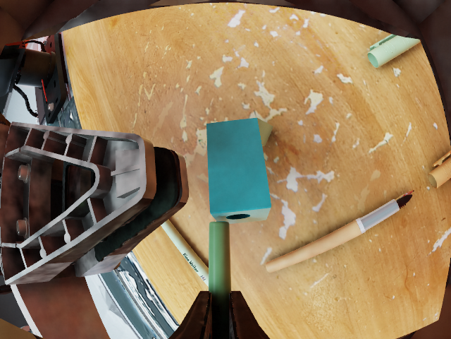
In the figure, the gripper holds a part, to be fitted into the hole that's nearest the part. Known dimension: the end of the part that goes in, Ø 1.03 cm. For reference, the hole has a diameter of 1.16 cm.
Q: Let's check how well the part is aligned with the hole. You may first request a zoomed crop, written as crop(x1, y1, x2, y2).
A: crop(160, 180, 270, 290)
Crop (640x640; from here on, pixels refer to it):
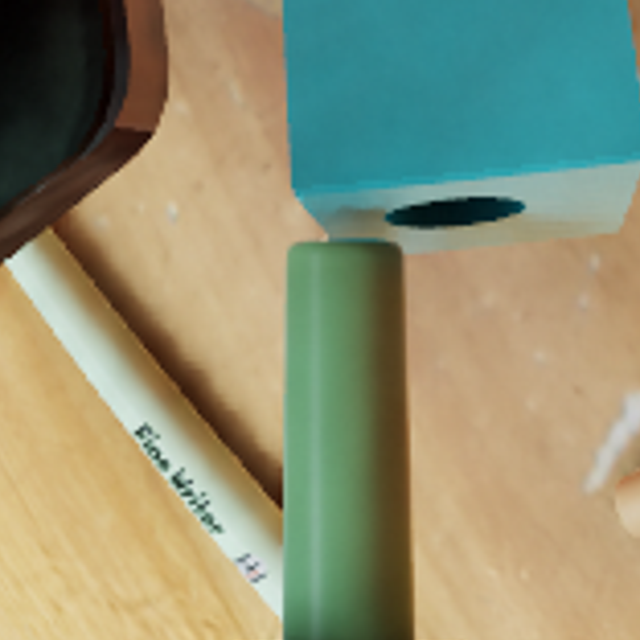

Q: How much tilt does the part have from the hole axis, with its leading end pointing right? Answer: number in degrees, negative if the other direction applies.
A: 4

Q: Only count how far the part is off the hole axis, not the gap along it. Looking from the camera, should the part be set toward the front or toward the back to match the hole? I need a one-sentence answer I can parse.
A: It should be set toward the back.

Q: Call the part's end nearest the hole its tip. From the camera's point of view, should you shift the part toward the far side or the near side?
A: The far side

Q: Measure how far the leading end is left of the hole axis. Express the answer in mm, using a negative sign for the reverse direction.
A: 8.9

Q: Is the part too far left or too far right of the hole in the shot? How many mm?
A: Left, 8.9 mm

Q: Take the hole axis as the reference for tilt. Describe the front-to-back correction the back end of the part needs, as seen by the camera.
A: Leaning toward the camera

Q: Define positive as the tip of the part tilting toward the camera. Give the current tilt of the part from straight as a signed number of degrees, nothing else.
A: 9

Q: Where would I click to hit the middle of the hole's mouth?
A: x=454, y=213

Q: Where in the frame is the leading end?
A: x=345, y=240

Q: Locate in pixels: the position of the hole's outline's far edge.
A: x=452, y=227

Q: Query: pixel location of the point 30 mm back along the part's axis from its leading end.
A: x=348, y=610

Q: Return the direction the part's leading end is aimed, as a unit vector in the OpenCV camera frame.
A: [-0.01, -0.96, 0.27]

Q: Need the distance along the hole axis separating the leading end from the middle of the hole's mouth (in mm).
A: 2.1 mm

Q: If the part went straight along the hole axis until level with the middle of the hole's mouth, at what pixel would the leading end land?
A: x=343, y=215

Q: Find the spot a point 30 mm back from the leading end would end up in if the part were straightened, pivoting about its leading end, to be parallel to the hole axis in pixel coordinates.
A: x=371, y=621
